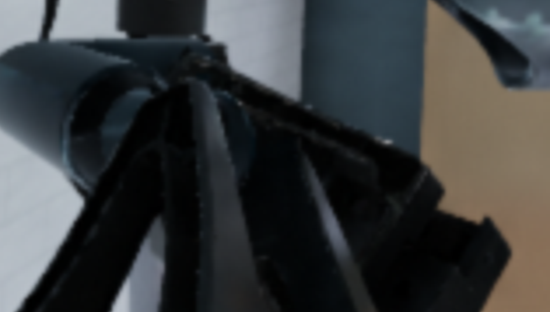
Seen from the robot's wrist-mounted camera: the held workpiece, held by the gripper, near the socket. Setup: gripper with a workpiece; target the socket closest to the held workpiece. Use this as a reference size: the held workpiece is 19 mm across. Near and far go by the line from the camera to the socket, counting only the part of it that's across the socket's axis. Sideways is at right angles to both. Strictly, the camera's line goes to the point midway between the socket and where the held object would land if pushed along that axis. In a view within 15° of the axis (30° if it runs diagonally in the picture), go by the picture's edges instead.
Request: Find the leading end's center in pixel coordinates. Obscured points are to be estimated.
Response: (138, 137)
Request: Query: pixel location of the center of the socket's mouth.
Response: (123, 130)
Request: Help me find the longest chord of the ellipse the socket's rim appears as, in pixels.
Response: 120
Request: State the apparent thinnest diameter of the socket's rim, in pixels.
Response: 100
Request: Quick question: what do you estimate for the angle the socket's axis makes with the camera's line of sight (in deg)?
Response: 30
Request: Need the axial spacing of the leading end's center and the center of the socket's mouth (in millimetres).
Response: 3.9
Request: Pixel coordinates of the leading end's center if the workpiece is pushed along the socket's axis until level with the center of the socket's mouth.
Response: (130, 133)
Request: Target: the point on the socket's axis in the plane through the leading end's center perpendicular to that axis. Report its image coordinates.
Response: (132, 134)
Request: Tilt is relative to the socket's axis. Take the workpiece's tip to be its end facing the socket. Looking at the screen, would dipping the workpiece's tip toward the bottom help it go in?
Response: No
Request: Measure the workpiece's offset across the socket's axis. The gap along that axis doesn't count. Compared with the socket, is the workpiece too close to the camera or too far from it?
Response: Too far
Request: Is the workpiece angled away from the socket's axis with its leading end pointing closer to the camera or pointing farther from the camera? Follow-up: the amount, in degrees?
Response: 2° closer
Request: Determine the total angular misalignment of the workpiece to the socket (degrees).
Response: 12
